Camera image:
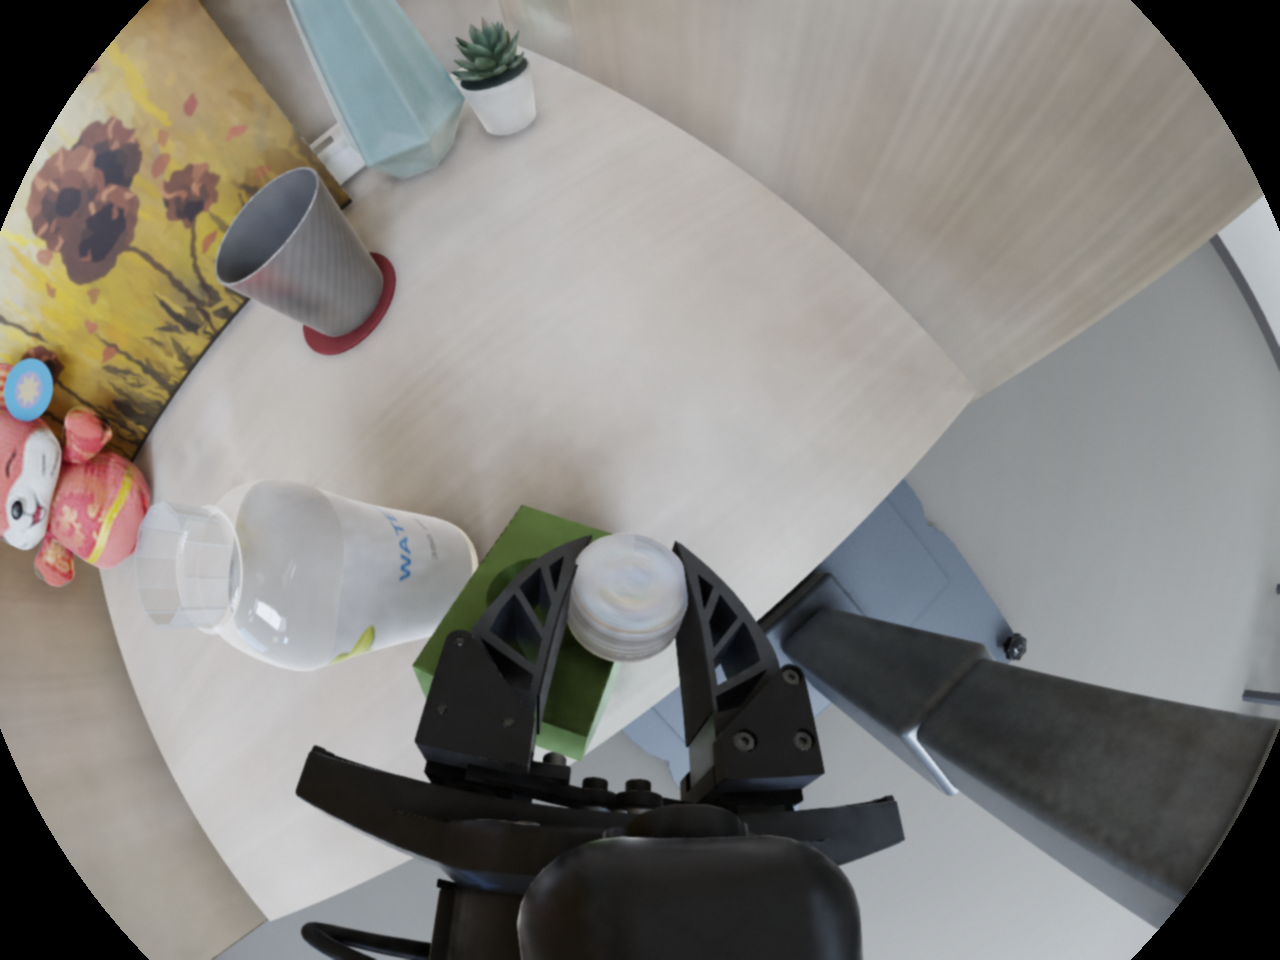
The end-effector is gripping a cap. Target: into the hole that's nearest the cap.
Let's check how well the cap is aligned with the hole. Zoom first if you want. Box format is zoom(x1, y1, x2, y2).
zoom(370, 410, 790, 830)
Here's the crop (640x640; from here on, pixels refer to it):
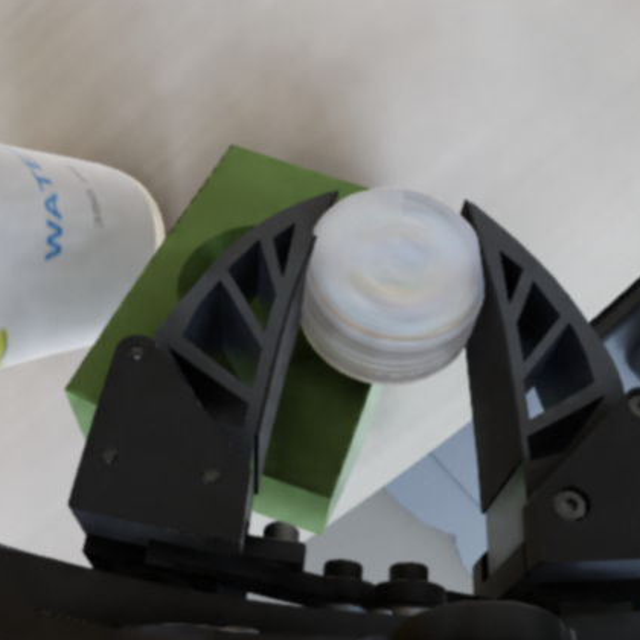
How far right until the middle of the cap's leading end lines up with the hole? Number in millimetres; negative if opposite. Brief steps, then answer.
Leading end at (386, 304), hole at (266, 290)
Gap along the axis ≈ 10.9 mm
Pushed straight in, it lands at (379, 330)
Its miss has a component of 118.0 px right
Scale that way ≈ 4.11 px/mm
Offset = 118.0 / 4.11 = 28.7 mm
Answer: -28.7
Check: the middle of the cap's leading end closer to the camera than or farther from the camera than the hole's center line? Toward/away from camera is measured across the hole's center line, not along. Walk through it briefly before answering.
Leading end at (386, 304), hole at (266, 290)
Gap along the axis ≈ 10.9 mm
Pushed straight in, it lands at (379, 330)
Its miss has a component of 22.5 px closer to the camera
Scale that way ≈ 3.27 px/mm
Offset = 22.5 / 3.27 = 6.9 mm
Answer: Closer
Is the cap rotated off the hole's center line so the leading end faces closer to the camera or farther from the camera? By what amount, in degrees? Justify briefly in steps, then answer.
If it were straight, the cap would be seen about 38° from end-on
It's seen about 28° from end-on
Its back end leans 38 - 28 = 10° closer to the camera, so its leading end points farther from the camera
Answer: 10° farther
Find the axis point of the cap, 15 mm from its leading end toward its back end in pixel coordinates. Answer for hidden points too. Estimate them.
(395, 272)
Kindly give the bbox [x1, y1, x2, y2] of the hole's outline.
[177, 225, 355, 367]
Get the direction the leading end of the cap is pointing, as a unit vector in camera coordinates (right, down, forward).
[-0.16, 0.67, 0.72]
